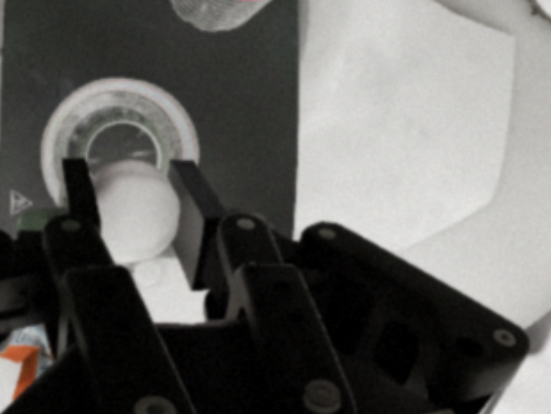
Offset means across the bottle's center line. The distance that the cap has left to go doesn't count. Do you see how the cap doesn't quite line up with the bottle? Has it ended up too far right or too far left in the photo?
It's ended up too far right.
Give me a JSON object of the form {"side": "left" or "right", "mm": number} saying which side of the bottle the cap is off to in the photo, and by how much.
{"side": "right", "mm": 0.9}
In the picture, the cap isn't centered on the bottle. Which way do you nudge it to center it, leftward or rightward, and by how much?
Leftward, 0.9 mm
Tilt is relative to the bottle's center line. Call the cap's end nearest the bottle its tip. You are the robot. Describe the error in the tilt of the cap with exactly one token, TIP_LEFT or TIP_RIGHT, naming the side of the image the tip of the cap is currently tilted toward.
TIP_LEFT
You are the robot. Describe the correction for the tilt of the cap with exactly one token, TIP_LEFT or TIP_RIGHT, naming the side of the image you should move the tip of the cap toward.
TIP_RIGHT
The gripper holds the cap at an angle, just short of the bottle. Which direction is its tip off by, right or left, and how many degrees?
Left, 8 degrees
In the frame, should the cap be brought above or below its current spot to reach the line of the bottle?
Above
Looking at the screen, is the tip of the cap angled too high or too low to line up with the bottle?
Too high
